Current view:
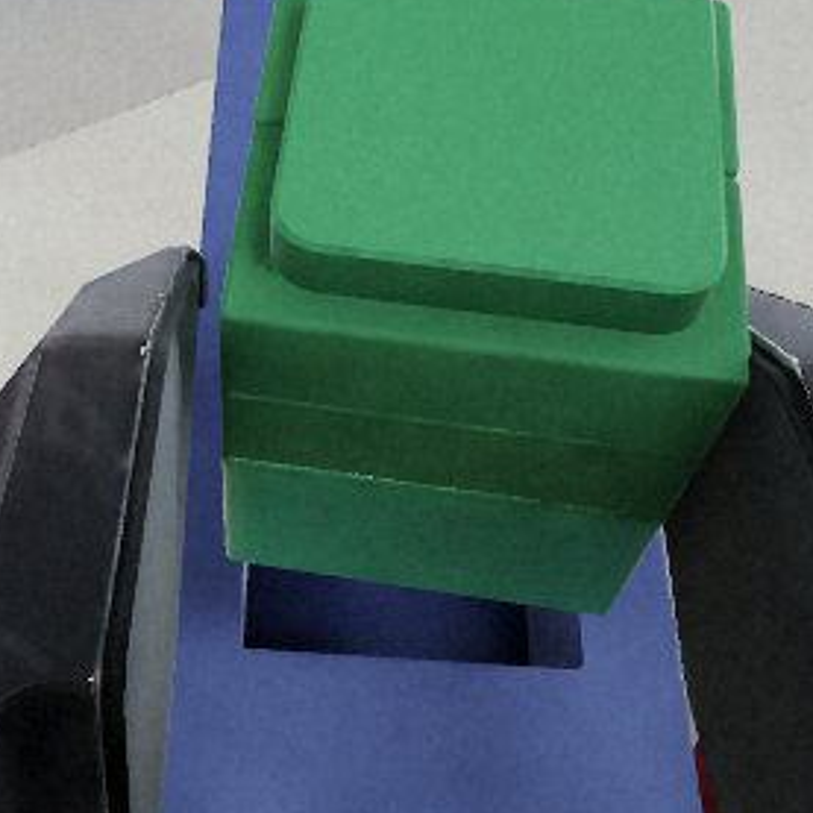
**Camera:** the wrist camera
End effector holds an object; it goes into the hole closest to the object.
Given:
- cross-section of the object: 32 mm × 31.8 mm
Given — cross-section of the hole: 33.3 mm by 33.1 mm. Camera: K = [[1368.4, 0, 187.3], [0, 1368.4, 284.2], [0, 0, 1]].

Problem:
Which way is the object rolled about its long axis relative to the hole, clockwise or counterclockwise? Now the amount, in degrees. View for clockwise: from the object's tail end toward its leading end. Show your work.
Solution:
Across its leading end, its midline runs from (251, 397) to (610, 445)
Matched to the hole, that would run from (249, 412) to (609, 430)
So it's rolled about 5° clockwise
So: Clockwise, 5 degrees

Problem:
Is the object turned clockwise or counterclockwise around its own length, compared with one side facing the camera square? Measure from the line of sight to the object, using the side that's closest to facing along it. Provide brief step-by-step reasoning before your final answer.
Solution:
Across its leading end, its midline runs from (251, 397) to (610, 445)
Square to the camera, that would run from (255, 379) to (609, 465)
So it's rolled about 7° counterclockwise
So: Counterclockwise

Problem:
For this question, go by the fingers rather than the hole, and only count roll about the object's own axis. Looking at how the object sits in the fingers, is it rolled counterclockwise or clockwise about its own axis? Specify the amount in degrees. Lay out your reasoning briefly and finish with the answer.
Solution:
Across its leading end, its midline runs from (251, 397) to (610, 445)
Square in the fingers, that would run from (249, 413) to (609, 429)
So it's rolled about 6° clockwise
So: Clockwise, 6 degrees

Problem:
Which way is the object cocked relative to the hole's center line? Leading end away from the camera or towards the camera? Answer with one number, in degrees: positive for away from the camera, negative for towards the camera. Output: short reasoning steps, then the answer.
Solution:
Leading end at (428, 421)
30 mm back along its center line: (474, 222)
If it were straight, that would be at (475, 201)
The difference has a component of 19.8 px towards the camera
At about 10.59 px/mm, that's 19.8 / 10.59 = 1.9 mm
Its tail end leans asin(1.9 / 30) = 4° that way, so its leading end points away from the camera
So: 4

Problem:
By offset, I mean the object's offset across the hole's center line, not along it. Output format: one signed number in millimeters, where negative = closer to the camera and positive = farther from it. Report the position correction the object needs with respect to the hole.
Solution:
3.6

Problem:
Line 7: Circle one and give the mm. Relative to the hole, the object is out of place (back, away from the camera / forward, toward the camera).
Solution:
Forward, toward the camera, 3.6 mm
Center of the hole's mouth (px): (407, 506)
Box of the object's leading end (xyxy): [224, 255, 611, 618]
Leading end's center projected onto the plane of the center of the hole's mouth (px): (403, 537)
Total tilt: 4 degrees
